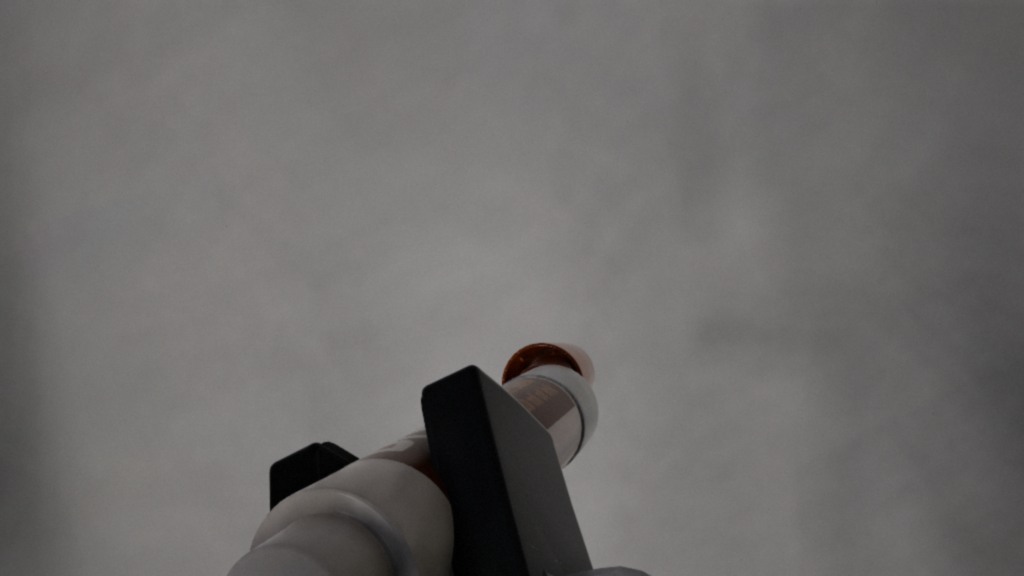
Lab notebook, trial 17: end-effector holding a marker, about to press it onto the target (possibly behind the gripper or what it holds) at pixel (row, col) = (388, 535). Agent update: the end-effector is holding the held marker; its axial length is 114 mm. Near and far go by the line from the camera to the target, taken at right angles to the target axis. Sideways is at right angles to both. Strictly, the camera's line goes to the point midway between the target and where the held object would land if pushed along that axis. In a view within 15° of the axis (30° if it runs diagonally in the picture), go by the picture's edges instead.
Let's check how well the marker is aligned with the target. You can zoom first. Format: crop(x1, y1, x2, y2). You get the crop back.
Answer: crop(500, 330, 650, 480)
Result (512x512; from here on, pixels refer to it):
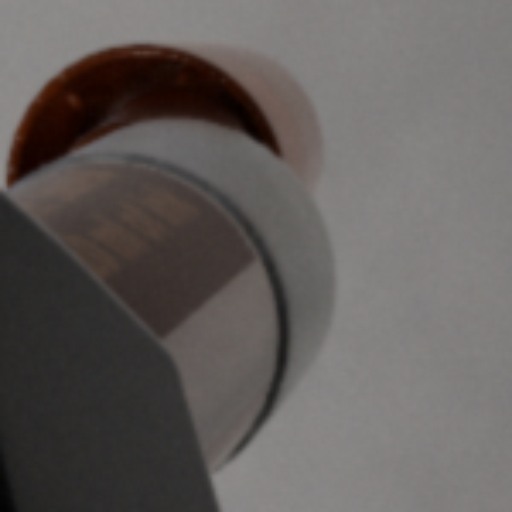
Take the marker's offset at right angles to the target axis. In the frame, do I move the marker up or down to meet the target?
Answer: up
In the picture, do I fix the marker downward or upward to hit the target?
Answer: Fix it upward in the picture.
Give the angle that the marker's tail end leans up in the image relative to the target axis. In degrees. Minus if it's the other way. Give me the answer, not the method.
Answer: -1
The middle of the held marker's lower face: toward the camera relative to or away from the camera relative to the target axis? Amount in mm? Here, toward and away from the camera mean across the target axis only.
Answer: 4 mm toward
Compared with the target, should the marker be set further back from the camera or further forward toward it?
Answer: Further back
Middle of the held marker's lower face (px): x=181, y=274
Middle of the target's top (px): x=122, y=199
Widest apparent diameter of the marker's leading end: 320 px
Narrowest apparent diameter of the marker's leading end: 303 px
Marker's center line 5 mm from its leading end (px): x=162, y=289
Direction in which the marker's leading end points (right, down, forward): [0.26, -0.03, 0.97]
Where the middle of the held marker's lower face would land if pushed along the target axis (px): x=218, y=249
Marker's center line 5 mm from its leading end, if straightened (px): x=161, y=288
